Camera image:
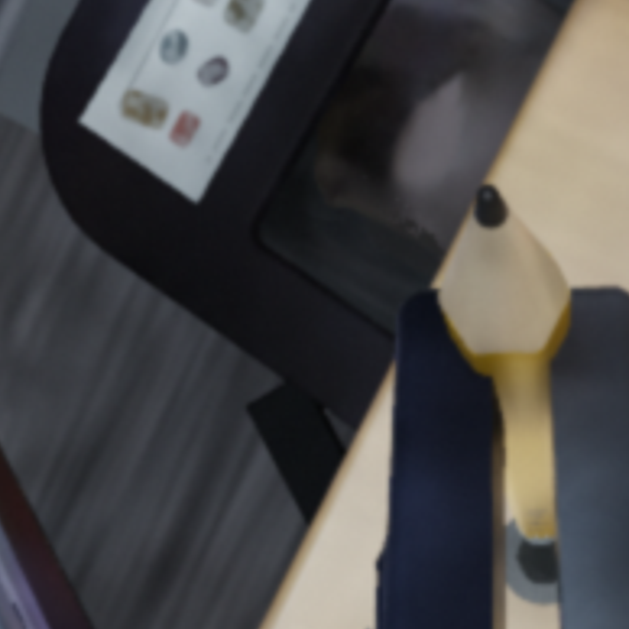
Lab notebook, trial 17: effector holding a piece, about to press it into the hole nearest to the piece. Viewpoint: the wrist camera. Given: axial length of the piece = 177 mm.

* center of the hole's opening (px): (544, 556)
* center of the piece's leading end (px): (541, 521)
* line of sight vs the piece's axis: 5°
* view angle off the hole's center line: 15°
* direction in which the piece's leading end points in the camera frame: [-0.06, 0.09, 0.99]
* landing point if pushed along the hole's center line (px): (550, 519)
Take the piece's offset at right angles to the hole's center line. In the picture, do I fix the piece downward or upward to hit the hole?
Fix it downward in the picture.
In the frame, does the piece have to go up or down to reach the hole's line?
It has to go down in the frame.
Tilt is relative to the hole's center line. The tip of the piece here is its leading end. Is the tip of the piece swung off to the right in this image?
No.
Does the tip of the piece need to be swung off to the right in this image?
Yes.
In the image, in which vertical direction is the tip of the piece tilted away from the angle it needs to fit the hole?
Down
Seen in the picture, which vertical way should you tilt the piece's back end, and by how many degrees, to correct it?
Down, 8°
